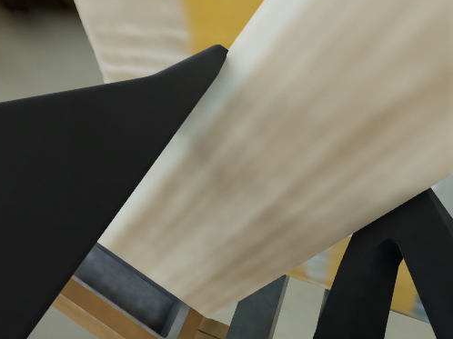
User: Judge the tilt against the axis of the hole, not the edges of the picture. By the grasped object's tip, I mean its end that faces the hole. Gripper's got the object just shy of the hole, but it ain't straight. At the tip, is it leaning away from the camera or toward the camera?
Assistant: Toward
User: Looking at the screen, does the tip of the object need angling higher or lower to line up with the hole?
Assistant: Higher
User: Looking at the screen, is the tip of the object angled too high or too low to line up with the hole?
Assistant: Too low
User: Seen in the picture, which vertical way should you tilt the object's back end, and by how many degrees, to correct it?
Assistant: Down, 6°
